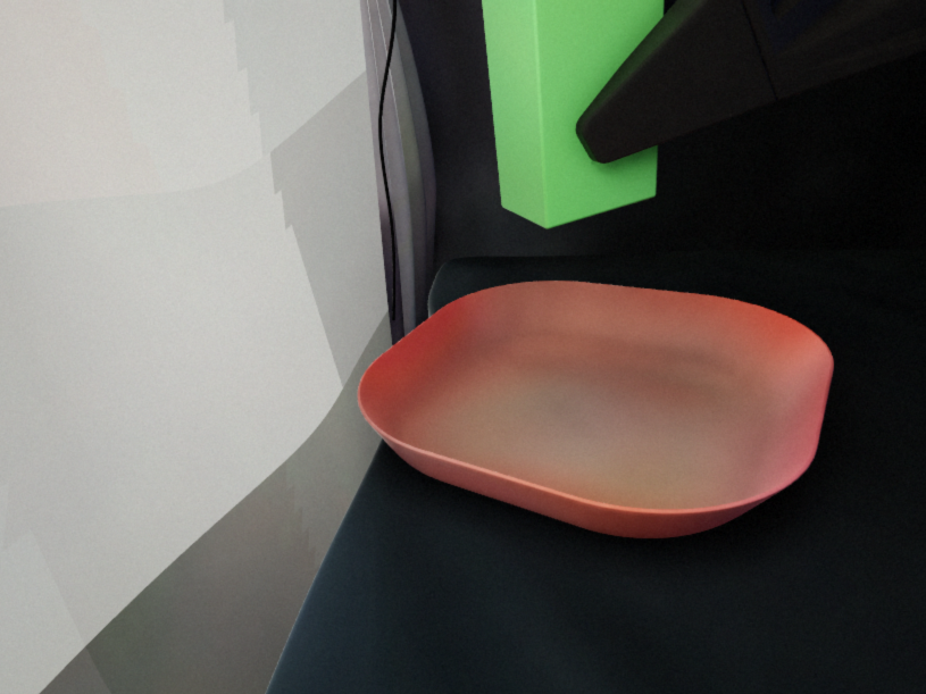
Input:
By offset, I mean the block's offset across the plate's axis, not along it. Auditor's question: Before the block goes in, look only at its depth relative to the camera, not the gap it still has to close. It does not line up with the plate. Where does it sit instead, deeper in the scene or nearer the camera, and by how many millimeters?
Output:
Nearer the camera, 16.3 mm
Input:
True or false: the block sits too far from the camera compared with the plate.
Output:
False
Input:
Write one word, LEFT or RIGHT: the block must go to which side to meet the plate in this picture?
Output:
RIGHT
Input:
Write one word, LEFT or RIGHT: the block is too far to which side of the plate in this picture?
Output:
LEFT
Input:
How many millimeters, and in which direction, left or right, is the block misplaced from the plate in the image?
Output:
5.1 mm, left
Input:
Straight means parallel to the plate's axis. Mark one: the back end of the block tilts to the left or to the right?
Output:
left
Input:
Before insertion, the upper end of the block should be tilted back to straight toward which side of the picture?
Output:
Right
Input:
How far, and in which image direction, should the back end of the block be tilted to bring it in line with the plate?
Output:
5° to the right
